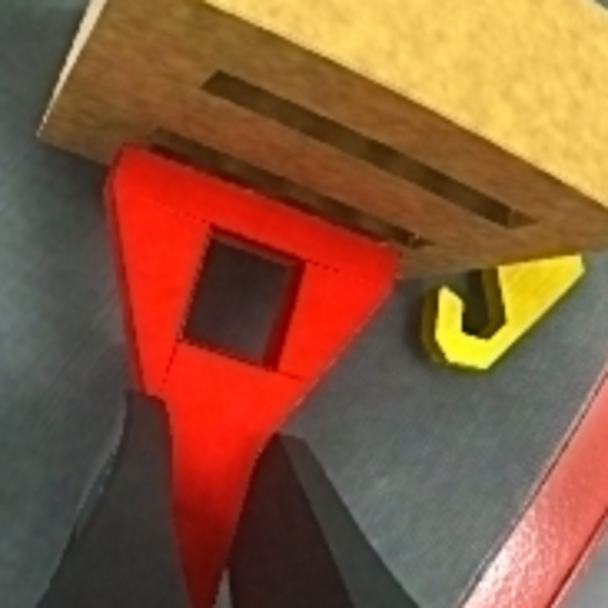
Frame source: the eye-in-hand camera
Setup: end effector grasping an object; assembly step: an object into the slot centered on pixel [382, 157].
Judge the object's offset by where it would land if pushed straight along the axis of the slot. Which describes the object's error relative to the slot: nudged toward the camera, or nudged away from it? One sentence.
It's nudged away from the camera.
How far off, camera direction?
30.5 mm too far from the camera.
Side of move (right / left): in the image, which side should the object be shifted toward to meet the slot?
Right
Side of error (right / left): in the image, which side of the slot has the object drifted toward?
Left
